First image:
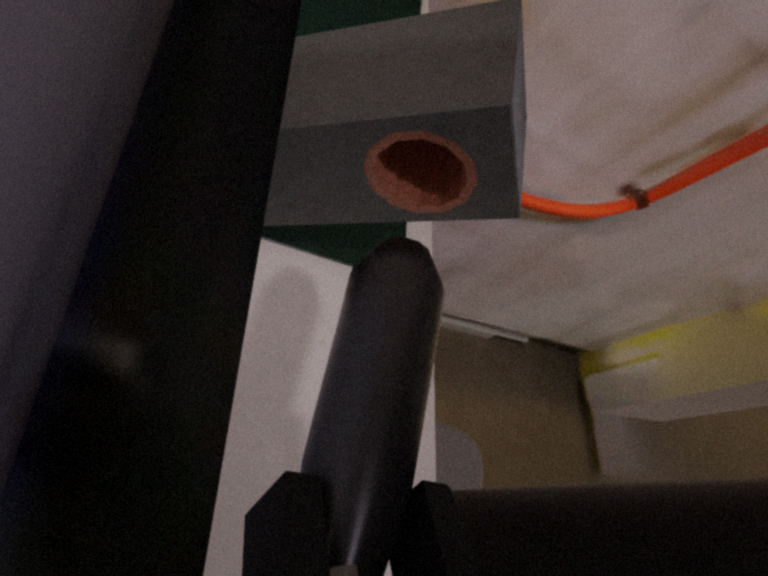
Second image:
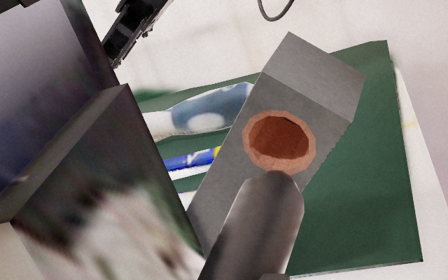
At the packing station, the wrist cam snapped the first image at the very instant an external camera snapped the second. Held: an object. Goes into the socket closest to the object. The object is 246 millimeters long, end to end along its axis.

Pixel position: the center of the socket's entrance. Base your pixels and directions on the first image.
(419, 176)

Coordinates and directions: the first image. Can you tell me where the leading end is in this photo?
(403, 252)

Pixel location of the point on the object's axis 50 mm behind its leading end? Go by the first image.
(360, 455)

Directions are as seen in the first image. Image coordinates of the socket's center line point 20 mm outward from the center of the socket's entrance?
(406, 236)

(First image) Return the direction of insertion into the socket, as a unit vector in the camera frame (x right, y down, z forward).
[0.19, -0.84, 0.50]

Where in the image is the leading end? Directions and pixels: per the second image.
(277, 185)

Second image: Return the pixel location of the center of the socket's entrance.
(278, 143)

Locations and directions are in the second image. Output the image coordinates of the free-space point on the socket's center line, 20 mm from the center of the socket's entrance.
(264, 171)

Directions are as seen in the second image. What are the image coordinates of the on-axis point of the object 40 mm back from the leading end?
(247, 263)

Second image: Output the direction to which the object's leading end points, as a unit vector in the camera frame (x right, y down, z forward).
[0.31, -0.53, 0.79]

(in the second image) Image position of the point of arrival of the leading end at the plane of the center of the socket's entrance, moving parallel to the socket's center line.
(290, 156)

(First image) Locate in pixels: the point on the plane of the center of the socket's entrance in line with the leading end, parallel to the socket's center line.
(416, 194)

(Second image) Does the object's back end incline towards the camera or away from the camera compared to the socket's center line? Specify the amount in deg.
Away, 1°

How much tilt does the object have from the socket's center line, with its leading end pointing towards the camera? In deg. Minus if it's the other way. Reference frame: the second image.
1

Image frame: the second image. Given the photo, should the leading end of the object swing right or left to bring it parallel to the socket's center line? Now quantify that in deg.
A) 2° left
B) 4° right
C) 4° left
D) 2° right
D

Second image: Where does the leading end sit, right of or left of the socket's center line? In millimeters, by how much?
Right, 6 mm

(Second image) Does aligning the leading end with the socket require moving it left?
Yes

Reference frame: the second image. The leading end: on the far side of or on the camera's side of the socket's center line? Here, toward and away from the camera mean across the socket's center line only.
Far side

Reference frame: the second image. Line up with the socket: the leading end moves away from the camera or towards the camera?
Towards

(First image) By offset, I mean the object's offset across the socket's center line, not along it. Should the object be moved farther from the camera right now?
No

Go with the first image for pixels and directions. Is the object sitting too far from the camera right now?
Yes
